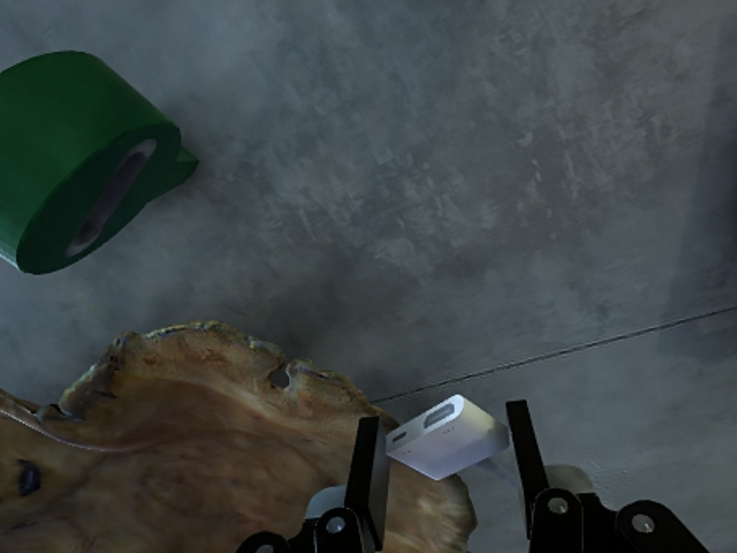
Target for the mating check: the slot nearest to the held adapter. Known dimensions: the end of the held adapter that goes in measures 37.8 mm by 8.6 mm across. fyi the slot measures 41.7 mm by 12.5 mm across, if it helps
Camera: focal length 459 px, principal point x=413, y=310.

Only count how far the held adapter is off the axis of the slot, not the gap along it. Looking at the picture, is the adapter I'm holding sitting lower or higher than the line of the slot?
higher

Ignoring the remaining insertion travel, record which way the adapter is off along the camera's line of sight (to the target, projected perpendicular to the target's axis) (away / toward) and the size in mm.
Toward, 28 mm

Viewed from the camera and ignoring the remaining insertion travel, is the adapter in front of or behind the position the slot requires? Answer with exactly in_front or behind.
in_front

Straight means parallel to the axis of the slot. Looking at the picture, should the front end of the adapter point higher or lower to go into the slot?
higher

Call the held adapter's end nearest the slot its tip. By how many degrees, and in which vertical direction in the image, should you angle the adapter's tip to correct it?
7° up

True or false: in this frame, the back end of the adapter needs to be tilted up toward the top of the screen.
False

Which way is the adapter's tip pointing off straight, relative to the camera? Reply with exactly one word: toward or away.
toward

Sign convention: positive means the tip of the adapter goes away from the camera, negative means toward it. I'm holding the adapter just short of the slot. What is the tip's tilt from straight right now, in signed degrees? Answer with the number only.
-12
